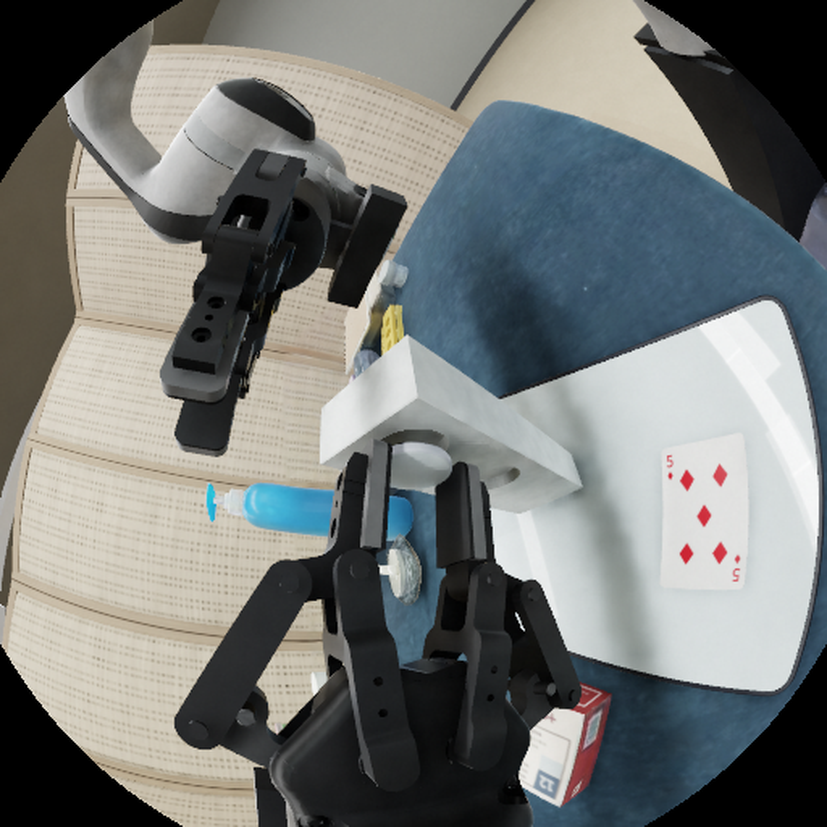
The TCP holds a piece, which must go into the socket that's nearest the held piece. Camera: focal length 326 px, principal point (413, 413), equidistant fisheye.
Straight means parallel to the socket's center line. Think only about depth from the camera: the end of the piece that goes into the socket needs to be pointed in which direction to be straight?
Toward the camera

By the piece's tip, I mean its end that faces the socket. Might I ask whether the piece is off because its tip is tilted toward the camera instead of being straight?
No

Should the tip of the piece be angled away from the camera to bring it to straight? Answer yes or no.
no

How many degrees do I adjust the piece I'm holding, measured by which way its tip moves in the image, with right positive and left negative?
-5°

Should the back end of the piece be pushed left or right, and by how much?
Right, 5°

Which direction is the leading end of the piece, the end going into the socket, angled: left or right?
right
